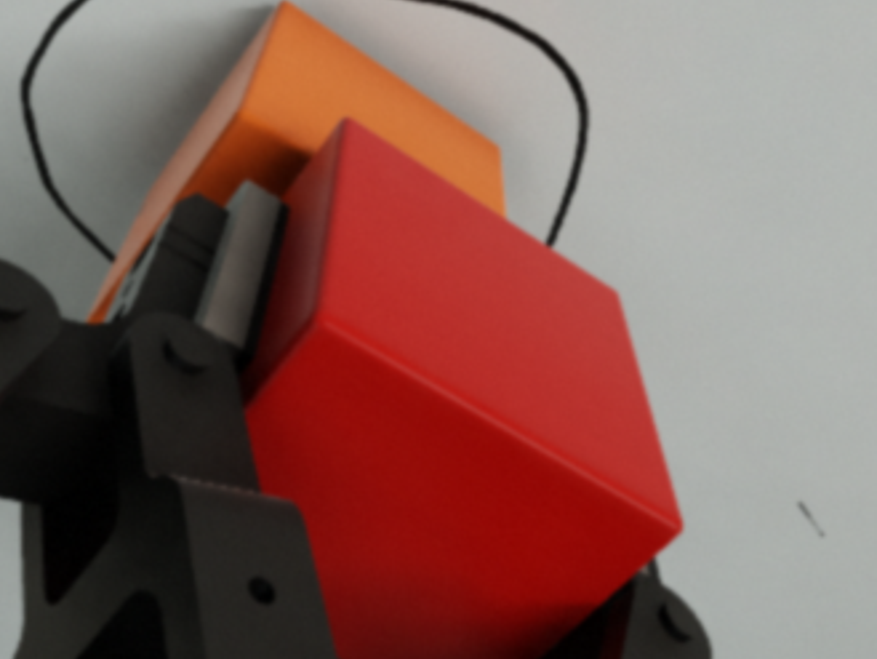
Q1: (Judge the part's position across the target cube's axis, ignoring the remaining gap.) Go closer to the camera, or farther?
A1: Farther.

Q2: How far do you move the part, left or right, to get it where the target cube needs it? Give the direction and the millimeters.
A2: 15.1 mm left

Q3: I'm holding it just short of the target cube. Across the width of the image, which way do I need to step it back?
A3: To the left.
